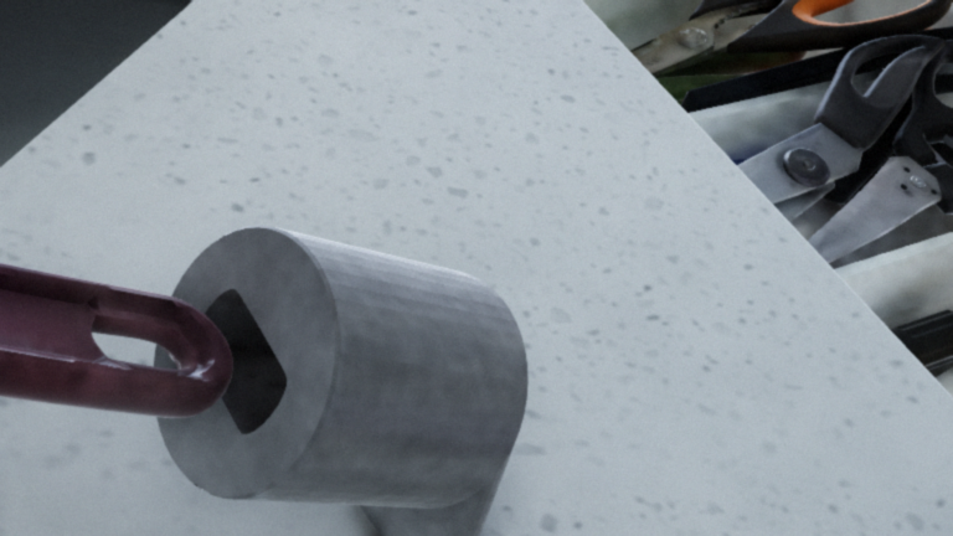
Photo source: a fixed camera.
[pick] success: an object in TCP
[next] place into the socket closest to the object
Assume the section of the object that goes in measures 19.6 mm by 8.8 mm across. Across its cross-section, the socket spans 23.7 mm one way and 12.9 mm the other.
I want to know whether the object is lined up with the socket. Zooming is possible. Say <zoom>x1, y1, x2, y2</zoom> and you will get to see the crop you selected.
<zoom>50, 190, 390, 530</zoom>
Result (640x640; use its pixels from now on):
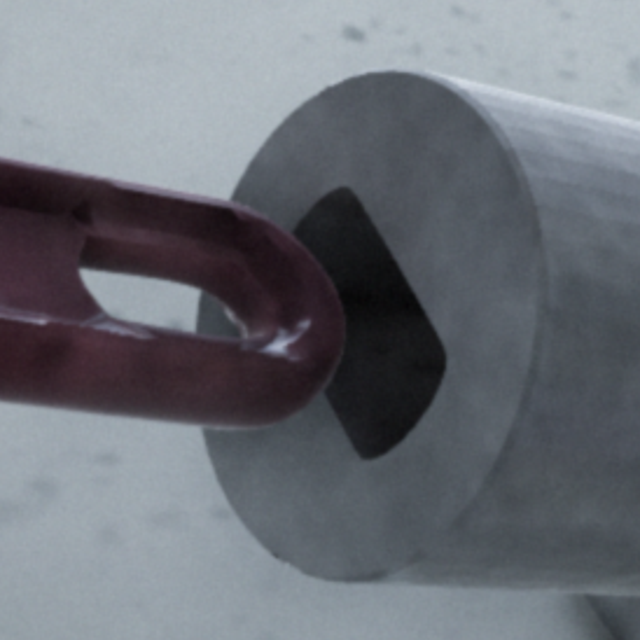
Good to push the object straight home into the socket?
Not yet. Roll the object 10° counterclockwise, as seen from its back end. Then slide it straight in.
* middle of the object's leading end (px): [322, 330]
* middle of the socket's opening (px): [355, 320]
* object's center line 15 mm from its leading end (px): [173, 306]
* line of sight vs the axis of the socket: 49°
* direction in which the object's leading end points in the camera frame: [0.64, 0.17, 0.75]
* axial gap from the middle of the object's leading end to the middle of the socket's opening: 2.3 mm
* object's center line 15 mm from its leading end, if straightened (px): [174, 310]
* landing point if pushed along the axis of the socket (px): [344, 333]
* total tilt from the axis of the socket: 1°
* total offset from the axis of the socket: 1.7 mm
